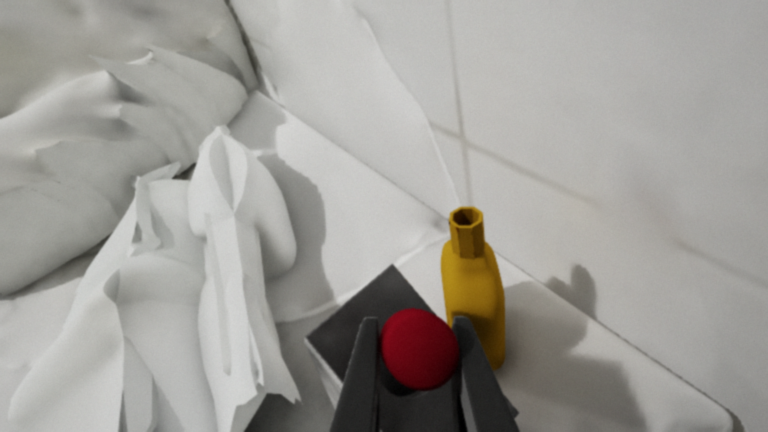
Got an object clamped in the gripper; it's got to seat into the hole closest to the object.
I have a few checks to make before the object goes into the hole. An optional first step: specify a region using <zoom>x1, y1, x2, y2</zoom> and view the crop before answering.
<zoom>320, 282, 470, 432</zoom>
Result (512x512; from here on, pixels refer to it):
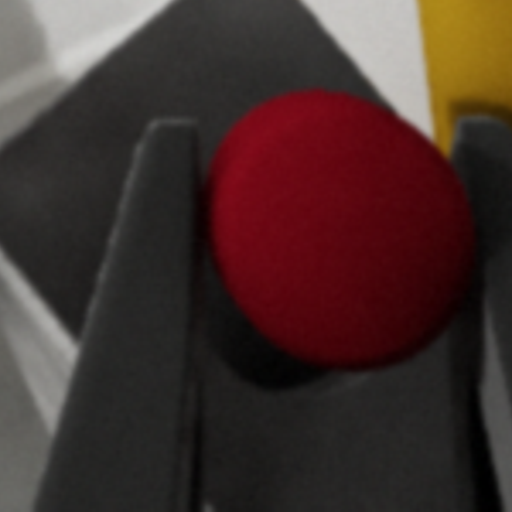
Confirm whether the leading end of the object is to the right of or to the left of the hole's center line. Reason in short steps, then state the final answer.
Leading end at (324, 217), hole at (296, 281)
Gap along the axis ≈ 28.4 mm
Pushed straight in, it lands at (254, 230)
Its miss has a component of 41.3 px to the left
Scale that way ≈ 11.43 px/mm
Offset = 41.3 / 11.43 = 3.6 mm
Answer: left
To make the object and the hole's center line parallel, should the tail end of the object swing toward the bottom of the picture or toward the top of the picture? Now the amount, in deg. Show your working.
Leading end at (324, 217)
20 mm back along its center line: (367, 237)
If it were straight, that would be at (394, 204)
The difference has a component of 32.8 px toward the bottom of the picture
At about 17.23 px/mm, that's 32.8 / 17.23 = 1.9 mm
Its tail end leans asin(1.9 / 20) = 5° that way, so its leading end points toward the top of the picture
Answer: 5° up
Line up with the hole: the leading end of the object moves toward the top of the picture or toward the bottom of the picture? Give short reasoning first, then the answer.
Leading end at (324, 217), hole at (296, 281)
Gap along the axis ≈ 28.4 mm
Pushed straight in, it lands at (254, 230)
Its miss has a component of 51.0 px toward the top of the picture
Scale that way ≈ 12.05 px/mm
Offset = 51.0 / 12.05 = 4.2 mm
Answer: down
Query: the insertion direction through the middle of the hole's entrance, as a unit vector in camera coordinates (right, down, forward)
[-0.15, 0.28, 0.95]
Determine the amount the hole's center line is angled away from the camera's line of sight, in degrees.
11
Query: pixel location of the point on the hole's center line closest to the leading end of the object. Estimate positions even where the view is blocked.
(375, 279)
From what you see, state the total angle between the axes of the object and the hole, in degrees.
7
